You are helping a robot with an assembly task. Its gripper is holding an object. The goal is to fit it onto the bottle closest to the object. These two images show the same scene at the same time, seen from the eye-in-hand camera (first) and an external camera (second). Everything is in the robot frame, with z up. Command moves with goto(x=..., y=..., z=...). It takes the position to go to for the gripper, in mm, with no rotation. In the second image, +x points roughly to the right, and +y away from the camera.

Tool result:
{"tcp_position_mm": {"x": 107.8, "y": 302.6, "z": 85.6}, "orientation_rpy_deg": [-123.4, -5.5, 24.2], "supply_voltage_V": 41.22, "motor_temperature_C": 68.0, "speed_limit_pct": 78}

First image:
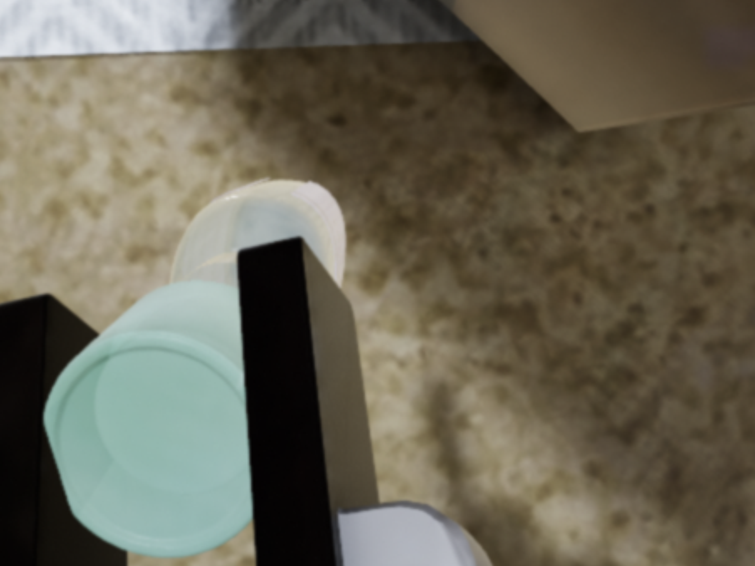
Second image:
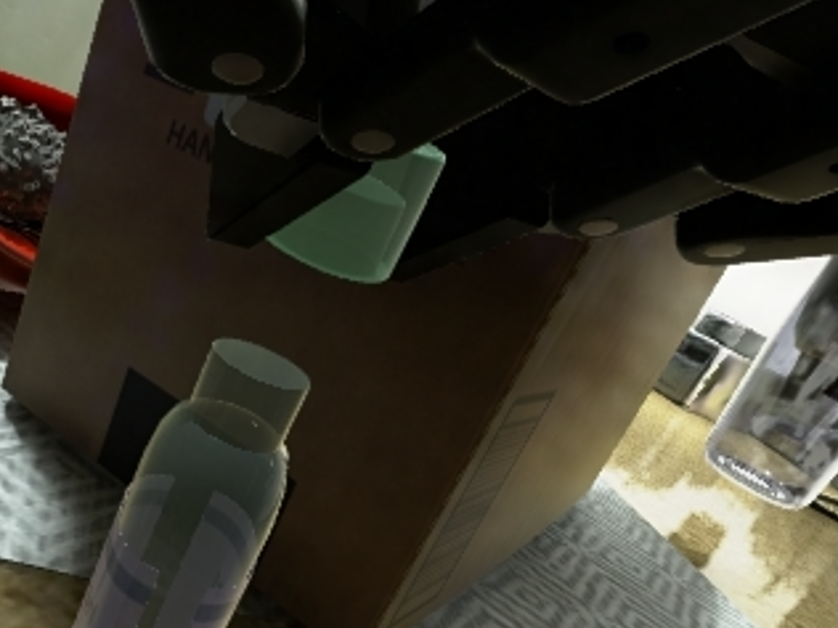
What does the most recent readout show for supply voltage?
41.22 V
